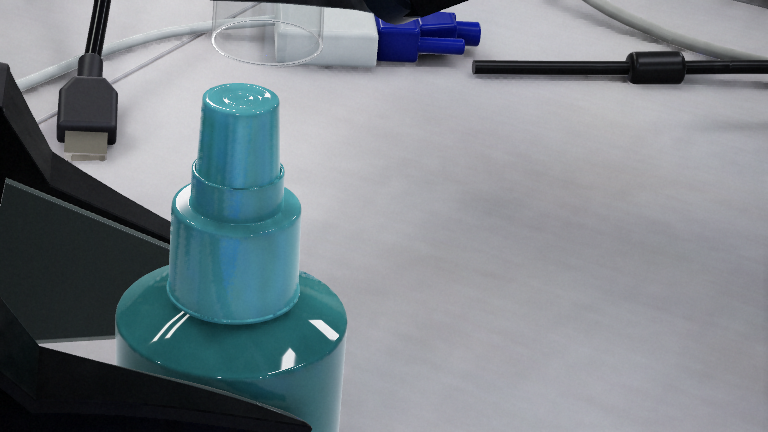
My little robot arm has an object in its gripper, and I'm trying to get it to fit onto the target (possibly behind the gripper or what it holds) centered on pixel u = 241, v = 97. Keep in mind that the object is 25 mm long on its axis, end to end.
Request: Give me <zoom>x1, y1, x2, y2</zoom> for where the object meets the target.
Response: <zoom>170, 0, 390, 220</zoom>
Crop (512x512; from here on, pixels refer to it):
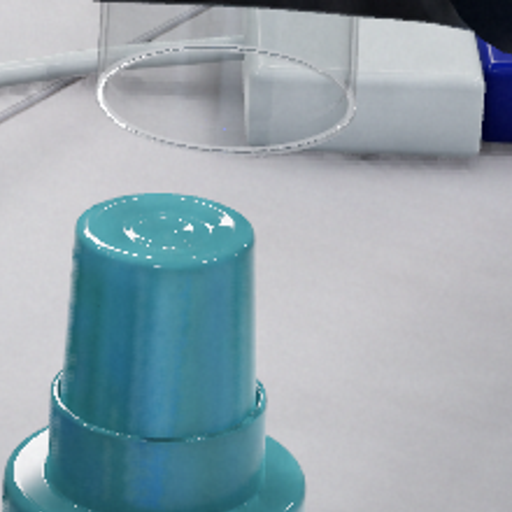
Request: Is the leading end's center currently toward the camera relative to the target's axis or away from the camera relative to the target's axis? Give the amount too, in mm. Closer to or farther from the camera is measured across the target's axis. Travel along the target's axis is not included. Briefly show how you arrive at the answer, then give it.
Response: Leading end at (225, 100), target at (165, 225)
Gap along the axis ≈ 11.0 mm
Pushed straight on, it lands at (220, 227)
Its miss has a component of 0.9 px away from the camera
Scale that way ≈ 5.22 px/mm
Offset = 0.9 / 5.22 = 0.2 mm
Answer: 0.2 mm away
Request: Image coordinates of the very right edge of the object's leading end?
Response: (356, 108)
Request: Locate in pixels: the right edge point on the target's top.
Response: (257, 230)
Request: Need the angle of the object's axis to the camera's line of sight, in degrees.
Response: 66
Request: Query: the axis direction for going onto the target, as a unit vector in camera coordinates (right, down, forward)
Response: [-0.08, 0.87, 0.48]
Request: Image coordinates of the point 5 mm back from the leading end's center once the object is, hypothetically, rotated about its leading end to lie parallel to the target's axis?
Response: (228, 41)
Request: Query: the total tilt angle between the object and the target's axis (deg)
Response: 1
